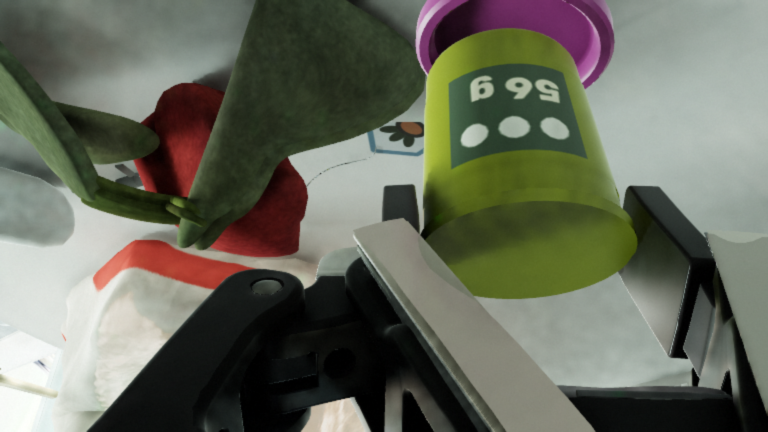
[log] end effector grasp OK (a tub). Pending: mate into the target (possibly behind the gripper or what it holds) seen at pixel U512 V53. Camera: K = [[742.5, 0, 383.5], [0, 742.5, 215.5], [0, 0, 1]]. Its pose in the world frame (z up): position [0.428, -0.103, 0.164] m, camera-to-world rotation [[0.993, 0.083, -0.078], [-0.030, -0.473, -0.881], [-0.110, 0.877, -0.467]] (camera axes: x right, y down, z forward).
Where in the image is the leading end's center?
(500, 79)
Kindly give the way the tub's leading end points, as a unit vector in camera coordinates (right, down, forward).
[0.00, -0.87, 0.50]
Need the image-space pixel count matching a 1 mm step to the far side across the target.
2.6
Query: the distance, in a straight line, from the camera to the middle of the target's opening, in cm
19.7 cm
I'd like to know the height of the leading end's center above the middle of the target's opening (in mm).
9.2 mm
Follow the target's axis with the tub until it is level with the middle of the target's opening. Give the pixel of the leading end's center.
(501, 50)
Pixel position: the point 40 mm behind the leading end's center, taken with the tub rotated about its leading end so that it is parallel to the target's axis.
(493, 220)
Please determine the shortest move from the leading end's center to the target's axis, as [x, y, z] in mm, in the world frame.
[3.0, -1.0, 0.0]
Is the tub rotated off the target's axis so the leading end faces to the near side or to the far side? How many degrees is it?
far side, 1°
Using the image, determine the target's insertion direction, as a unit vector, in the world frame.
[0.00, 0.00, -1.00]
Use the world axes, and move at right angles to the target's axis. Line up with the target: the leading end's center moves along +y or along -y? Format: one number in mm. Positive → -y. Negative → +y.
1.0
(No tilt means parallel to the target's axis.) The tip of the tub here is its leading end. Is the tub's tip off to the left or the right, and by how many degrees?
The left, 6°
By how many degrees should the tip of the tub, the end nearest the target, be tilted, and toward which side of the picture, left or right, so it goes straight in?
6° to the right
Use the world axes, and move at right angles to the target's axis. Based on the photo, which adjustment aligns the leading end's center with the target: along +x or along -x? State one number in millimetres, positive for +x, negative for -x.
3.0
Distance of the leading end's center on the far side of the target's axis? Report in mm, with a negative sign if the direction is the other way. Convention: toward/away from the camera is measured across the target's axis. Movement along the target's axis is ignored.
-1.2
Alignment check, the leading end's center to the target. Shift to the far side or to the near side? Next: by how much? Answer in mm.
far side, 1.2 mm
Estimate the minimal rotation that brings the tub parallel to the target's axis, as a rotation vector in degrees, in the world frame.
[1, -6, 0]
